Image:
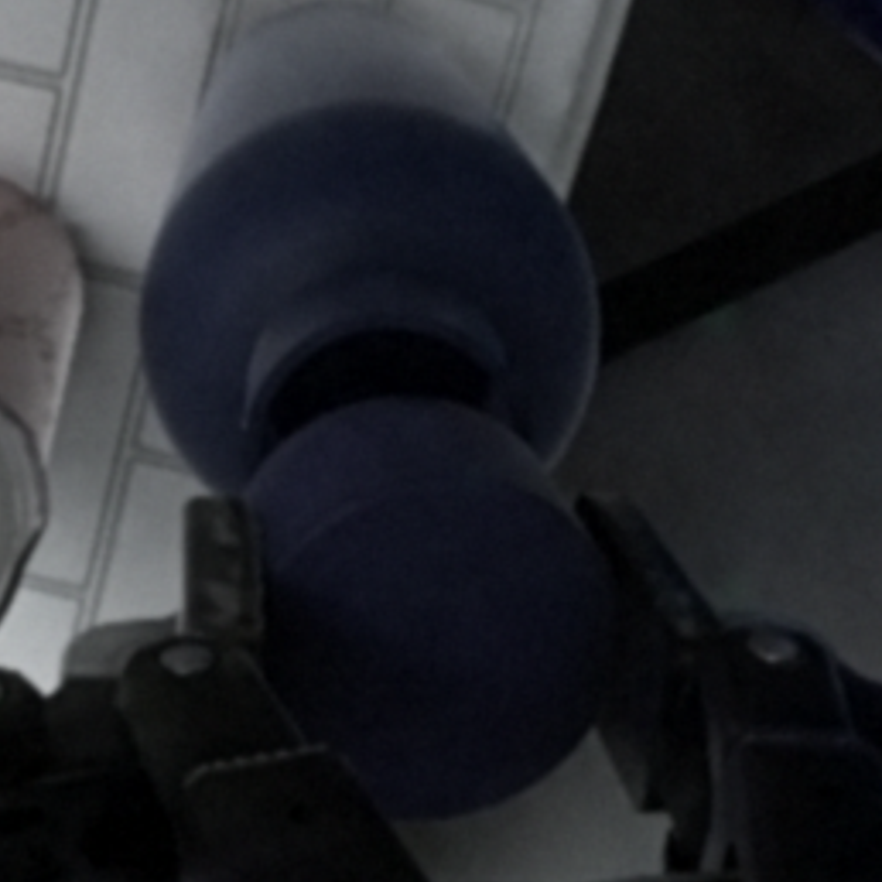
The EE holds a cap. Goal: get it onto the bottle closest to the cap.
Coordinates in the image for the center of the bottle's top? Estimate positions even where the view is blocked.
(387, 451)

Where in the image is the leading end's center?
(396, 557)

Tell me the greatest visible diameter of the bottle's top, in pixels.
291 px

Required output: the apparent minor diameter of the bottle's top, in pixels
265 px

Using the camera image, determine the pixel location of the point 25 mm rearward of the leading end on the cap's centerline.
(430, 653)

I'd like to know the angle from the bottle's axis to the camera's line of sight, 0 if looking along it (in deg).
23.4°

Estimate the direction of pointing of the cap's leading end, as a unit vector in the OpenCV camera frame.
[0.02, -0.33, 0.94]

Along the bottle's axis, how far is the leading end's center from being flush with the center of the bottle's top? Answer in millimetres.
9.0 mm

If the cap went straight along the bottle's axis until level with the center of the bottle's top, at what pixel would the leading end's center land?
(392, 525)

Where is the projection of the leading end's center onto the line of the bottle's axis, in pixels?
(391, 480)

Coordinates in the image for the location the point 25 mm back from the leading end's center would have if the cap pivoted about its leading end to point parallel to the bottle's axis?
(409, 663)

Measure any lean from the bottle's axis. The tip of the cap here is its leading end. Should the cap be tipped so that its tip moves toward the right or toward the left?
Its tip should move toward the right.

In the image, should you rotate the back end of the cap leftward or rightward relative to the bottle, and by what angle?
Leftward, 5.5°

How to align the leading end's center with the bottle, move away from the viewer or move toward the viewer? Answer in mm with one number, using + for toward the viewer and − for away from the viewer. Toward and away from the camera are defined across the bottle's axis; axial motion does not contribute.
10.3

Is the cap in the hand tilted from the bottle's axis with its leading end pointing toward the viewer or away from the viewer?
Away
